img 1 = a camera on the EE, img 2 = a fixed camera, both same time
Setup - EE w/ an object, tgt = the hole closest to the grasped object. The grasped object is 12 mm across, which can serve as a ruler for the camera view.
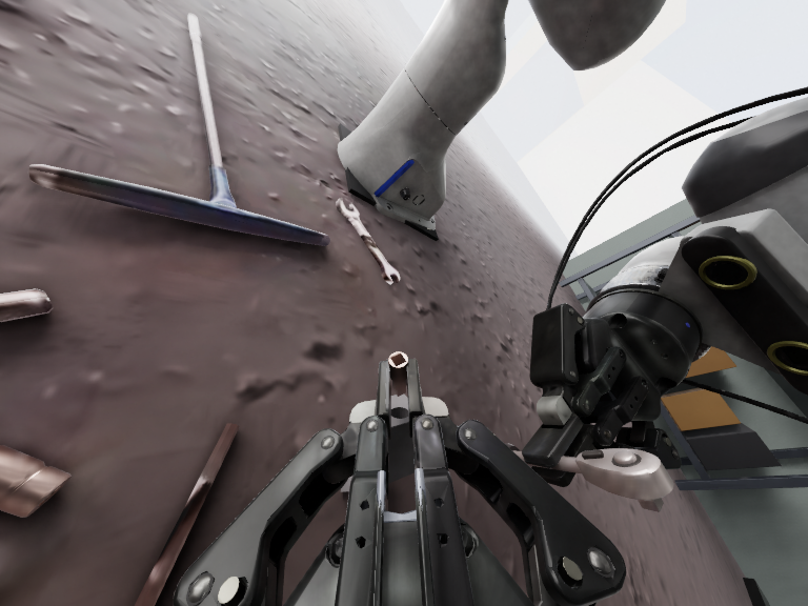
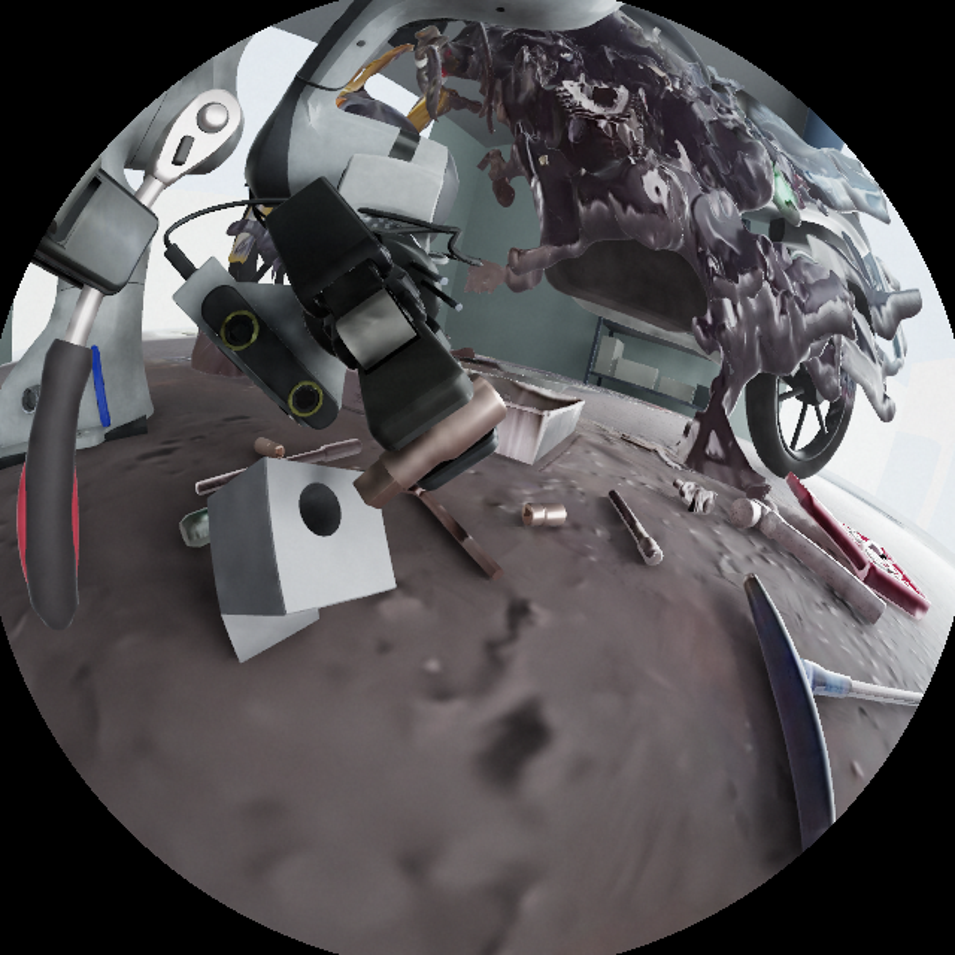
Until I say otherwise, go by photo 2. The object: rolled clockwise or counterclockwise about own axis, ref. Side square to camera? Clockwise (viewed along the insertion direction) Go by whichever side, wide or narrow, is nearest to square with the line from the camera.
clockwise
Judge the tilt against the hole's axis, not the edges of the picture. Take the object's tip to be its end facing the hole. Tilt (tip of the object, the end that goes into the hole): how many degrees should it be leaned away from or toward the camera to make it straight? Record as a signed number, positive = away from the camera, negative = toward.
26°
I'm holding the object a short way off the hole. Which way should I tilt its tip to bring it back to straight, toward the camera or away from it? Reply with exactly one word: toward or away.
away
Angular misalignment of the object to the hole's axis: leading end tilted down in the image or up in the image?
down
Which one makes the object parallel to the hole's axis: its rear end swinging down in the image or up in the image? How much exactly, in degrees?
20° down
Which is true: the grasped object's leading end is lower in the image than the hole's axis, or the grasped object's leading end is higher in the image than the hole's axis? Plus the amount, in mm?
1 mm lower
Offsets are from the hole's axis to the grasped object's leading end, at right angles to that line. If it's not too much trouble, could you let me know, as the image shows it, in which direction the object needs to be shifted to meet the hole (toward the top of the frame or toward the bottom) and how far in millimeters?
Toward the top of the frame, 1 mm
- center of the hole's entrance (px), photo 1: (399, 412)
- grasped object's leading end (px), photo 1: (399, 391)
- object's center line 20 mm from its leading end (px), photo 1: (399, 373)
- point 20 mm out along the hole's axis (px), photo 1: (400, 384)
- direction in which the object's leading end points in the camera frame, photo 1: [0.01, 0.76, 0.65]
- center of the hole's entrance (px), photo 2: (321, 509)
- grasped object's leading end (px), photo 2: (365, 496)
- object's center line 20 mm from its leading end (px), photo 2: (438, 435)
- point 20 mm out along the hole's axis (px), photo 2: (381, 486)
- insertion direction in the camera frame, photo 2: [-0.88, 0.28, 0.38]
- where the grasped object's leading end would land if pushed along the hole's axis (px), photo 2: (321, 512)
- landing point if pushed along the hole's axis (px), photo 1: (399, 412)
